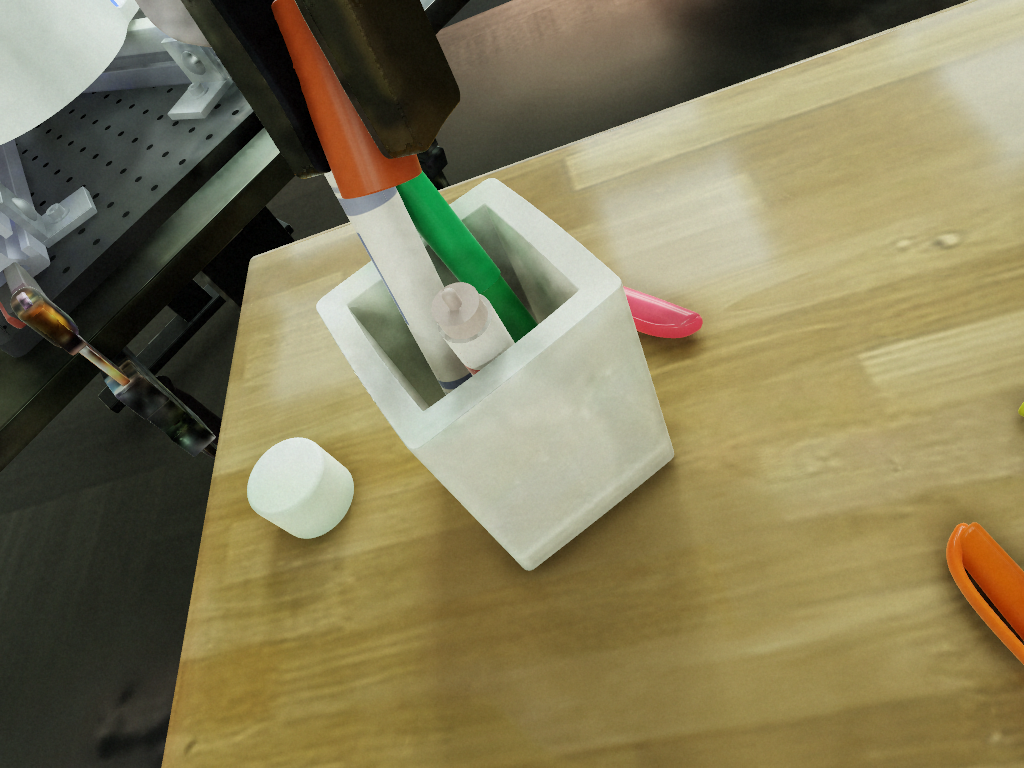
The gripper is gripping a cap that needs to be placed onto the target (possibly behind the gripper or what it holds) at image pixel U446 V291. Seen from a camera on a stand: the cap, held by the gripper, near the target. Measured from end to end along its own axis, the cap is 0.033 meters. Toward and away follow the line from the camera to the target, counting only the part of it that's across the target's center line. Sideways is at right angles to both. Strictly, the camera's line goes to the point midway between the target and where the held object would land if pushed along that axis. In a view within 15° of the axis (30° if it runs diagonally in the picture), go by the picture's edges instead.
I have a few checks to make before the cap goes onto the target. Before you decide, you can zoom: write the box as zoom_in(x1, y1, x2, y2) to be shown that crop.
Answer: zoom_in(290, 60, 600, 370)
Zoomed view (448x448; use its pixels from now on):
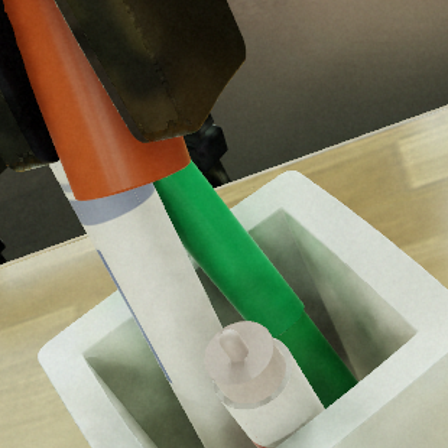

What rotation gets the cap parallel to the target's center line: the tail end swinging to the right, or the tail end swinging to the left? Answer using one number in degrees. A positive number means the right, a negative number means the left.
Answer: -12

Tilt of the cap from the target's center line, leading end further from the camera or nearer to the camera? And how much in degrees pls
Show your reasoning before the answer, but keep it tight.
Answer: If it were straight, the cap would be seen about 58° from end-on
It's seen about 83° from end-on
Its tail end leans 83 - 58 = 25° further from the camera, so its leading end points nearer to the camera
Answer: 25 deg nearer
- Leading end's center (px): (133, 181)
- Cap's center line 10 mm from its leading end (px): (105, 102)
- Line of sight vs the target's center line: 48 deg
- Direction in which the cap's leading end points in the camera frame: [0.27, 0.86, 0.44]
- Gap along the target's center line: 31.6 mm
